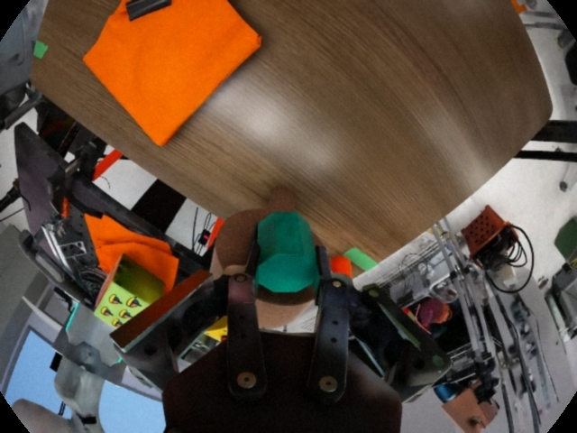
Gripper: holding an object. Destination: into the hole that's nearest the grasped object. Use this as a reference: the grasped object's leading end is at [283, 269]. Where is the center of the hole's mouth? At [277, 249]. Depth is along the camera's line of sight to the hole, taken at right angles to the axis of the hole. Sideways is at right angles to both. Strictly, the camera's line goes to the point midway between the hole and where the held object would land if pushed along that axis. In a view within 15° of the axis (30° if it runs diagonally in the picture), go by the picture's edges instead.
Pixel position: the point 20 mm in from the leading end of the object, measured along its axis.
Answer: [285, 250]
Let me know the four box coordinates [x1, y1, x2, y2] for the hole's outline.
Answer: [247, 224, 301, 278]
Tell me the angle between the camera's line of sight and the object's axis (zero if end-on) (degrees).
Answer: 40
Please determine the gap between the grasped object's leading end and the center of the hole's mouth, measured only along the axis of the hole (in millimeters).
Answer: 4.1
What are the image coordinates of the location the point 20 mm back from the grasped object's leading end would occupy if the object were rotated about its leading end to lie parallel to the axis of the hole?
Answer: [293, 252]
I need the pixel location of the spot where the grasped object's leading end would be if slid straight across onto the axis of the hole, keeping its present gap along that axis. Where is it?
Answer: [278, 246]
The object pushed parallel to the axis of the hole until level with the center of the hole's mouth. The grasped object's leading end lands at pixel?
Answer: [281, 272]
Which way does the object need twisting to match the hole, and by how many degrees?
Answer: Clockwise, 7°
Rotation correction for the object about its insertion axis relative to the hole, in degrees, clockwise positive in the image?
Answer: +7
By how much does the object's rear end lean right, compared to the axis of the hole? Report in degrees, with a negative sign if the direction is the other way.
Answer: -15
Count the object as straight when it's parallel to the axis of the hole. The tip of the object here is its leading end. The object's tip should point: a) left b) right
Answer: a
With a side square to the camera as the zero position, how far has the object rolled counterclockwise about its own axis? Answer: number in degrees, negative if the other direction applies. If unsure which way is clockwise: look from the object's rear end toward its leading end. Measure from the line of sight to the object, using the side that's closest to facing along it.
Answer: 9
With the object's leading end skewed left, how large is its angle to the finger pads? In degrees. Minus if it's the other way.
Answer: 0
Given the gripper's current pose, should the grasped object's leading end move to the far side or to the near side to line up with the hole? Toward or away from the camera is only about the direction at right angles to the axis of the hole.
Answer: far side
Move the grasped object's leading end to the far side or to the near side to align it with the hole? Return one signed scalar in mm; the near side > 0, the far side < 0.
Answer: -18.3
